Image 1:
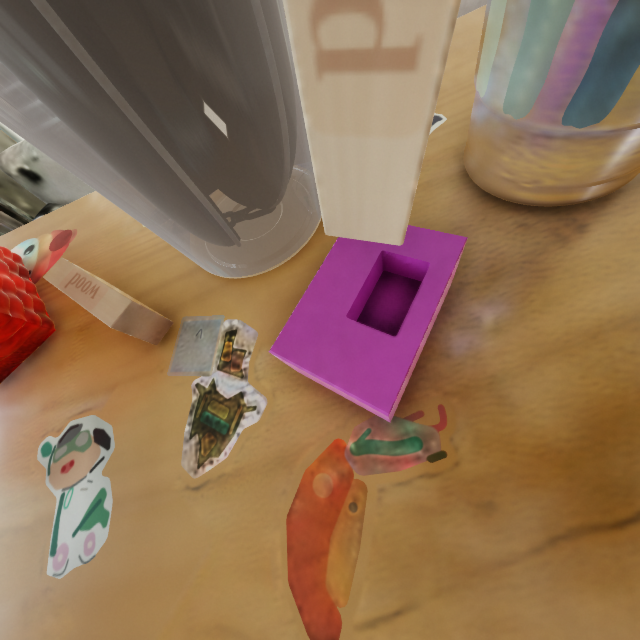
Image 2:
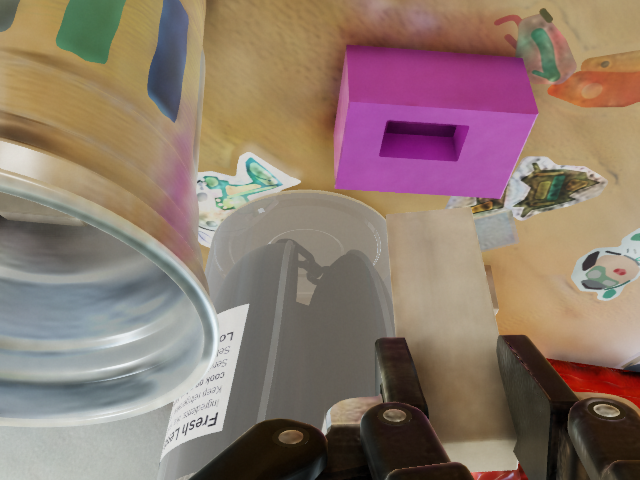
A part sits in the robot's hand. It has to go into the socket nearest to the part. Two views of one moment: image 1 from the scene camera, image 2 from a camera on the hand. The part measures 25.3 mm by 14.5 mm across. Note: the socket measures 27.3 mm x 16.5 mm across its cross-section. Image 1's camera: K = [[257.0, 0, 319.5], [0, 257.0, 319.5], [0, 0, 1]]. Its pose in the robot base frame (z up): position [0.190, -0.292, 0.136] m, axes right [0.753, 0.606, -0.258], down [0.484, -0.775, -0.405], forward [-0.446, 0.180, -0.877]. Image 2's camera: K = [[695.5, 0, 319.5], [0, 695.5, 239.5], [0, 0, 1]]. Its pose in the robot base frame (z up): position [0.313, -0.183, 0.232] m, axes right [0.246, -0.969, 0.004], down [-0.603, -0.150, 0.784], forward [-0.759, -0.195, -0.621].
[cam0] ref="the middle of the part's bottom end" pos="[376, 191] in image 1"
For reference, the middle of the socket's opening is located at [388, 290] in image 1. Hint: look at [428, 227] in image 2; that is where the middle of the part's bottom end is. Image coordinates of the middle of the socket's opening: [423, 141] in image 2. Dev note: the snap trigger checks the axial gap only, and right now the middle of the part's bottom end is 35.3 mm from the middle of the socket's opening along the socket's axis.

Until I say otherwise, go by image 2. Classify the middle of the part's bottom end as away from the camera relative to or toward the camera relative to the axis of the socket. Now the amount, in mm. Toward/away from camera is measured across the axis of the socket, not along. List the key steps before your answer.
Image 2: leading end at [428, 227], socket at [423, 141]
Image 1: leading end at [376, 191], socket at [388, 290]
Let g be the gap along the axis, d the offset away from image 2's camera, and s the offset to the right in image 2
s ≈ -2.0 mm
In image 2 it looks 25.7 mm out along the axis: 0.7 g + 0.72 d = 25.7
In image 1 it looks -1.3 mm across the axis (right is positive): -0.99 d - 0.15 s = -1.3
Solving: g = 35.1 mm, d = 1.6 mm
So: away, 1.6 mm
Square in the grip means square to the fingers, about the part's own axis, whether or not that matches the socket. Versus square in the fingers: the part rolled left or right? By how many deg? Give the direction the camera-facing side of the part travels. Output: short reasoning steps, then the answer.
Across its leading end, its midline runs from [386, 230] to [470, 223]
Square in the fingers, that would run from [386, 227] to [470, 227]
So it's rolled about 7° left
So: left, 7°
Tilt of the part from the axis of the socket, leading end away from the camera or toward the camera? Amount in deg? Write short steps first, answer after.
If it were straight, the part would be seen about 51° from end-on
It's seen about 44° from end-on
Its rear end leans 51 - 44 = 7° toward the camera, so its leading end points away from the camera
So: away, 7°
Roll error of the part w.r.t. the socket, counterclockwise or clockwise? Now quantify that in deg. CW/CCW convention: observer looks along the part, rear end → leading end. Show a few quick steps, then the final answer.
Across its leading end, its midline runs from [386, 230] to [470, 223]
Matched to the socket, that would run from [387, 224] to [469, 230]
So it's rolled about 13° counterclockwise
So: counterclockwise, 13°
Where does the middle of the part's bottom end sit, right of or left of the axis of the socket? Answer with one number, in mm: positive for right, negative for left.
-2.0
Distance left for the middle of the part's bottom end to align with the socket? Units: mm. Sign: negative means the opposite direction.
-2.0
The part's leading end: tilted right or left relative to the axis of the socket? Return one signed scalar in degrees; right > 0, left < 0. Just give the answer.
-1
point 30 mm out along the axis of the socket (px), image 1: [384, 218]
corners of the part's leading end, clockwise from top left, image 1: [356, 146], [424, 149], [402, 247], [324, 236]
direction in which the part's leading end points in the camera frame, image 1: [0.14, 0.38, 0.91]
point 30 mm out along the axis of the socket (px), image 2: [432, 209]
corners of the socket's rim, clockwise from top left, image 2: [386, 120], [469, 125], [457, 161], [378, 156]
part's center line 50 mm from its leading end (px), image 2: [448, 363]
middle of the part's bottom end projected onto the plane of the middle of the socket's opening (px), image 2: [417, 145]
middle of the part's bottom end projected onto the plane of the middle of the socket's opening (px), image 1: [383, 284]
